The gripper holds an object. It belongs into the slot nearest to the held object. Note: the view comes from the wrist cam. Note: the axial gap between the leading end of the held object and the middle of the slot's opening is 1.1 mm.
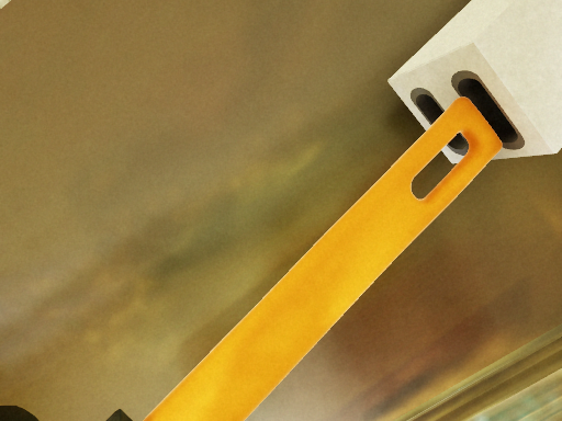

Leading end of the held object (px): (482, 120)
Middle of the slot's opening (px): (487, 111)
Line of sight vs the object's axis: 56.9°
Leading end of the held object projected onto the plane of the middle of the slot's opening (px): (485, 117)
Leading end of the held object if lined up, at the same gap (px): (485, 113)
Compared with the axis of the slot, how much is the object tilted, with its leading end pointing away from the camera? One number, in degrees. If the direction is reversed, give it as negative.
0.9
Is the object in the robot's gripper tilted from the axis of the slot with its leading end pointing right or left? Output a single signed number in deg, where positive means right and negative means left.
-0.9
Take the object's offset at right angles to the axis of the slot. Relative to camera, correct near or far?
Near
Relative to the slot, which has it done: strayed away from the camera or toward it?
away
